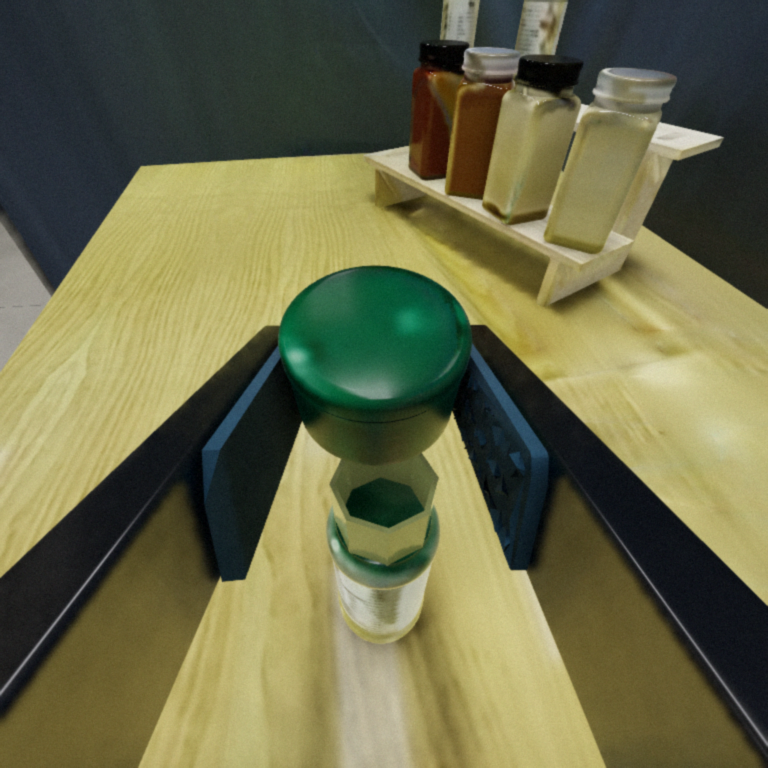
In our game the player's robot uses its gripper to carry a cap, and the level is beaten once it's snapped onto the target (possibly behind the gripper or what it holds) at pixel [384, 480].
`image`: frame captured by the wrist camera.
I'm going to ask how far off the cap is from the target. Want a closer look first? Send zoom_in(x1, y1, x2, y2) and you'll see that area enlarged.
zoom_in(200, 220, 610, 630)
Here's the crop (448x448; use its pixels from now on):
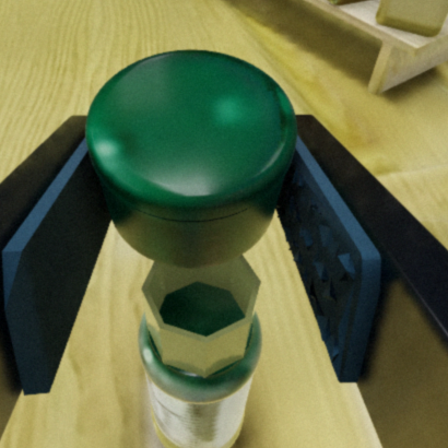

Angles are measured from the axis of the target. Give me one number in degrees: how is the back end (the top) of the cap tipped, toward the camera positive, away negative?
+9°

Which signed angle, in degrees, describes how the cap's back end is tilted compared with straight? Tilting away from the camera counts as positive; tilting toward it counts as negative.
-9°

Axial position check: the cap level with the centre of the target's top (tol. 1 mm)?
No

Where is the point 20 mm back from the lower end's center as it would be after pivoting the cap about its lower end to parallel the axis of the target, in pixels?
(192, 114)

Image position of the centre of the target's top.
(202, 284)

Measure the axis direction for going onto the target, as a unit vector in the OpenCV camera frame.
[-0.01, 0.70, 0.71]

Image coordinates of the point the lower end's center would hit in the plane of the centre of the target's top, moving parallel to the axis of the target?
(192, 265)

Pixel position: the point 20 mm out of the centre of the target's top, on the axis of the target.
(203, 233)

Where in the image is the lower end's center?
(192, 192)

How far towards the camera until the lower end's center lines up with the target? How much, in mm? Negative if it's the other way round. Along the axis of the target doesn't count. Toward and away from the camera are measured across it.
5.3

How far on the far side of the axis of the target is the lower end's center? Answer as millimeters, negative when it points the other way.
5.3

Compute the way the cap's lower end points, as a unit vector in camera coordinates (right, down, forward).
[-0.01, 0.58, 0.81]

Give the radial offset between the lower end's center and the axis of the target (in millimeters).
5.9 mm
